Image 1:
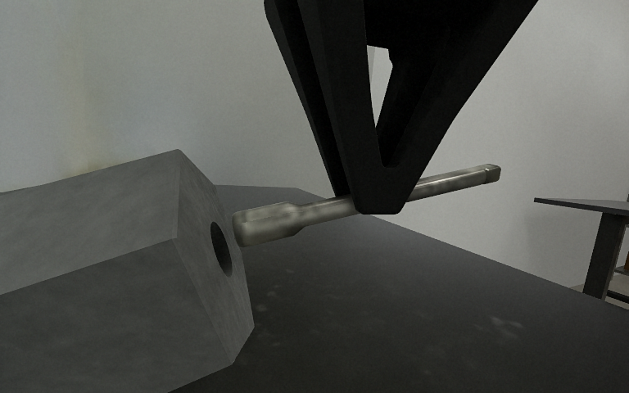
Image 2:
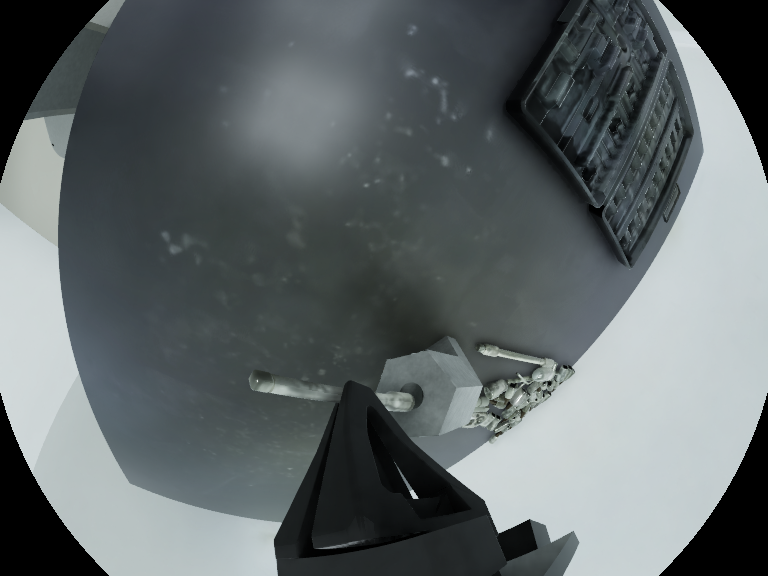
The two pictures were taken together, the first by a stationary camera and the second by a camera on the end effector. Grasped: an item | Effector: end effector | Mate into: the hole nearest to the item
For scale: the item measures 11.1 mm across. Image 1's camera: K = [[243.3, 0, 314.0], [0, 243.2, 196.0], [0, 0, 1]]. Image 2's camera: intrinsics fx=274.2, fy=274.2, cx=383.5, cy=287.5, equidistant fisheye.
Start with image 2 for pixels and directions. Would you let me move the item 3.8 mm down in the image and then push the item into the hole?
Not yet. That move goes the wrong way. Tilt the item's rear end 5 deg down in the image and 3 deg toward the camera, pivoting on its leading end. Move the item 3.8 mm up in the image. Then slide it straight in.
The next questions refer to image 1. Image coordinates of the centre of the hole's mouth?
(222, 248)
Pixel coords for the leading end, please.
(235, 230)
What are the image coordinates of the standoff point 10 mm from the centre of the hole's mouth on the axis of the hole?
(255, 237)
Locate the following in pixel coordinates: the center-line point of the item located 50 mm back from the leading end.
(383, 197)
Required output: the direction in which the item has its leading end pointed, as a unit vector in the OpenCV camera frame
[-0.96, 0.20, -0.20]
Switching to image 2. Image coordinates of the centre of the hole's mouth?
(411, 395)
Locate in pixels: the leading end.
(408, 402)
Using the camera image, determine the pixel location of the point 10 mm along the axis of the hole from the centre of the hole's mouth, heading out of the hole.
(402, 396)
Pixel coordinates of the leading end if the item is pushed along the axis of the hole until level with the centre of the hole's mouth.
(412, 402)
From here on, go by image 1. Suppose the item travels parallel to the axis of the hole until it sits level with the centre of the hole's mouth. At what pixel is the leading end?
(218, 236)
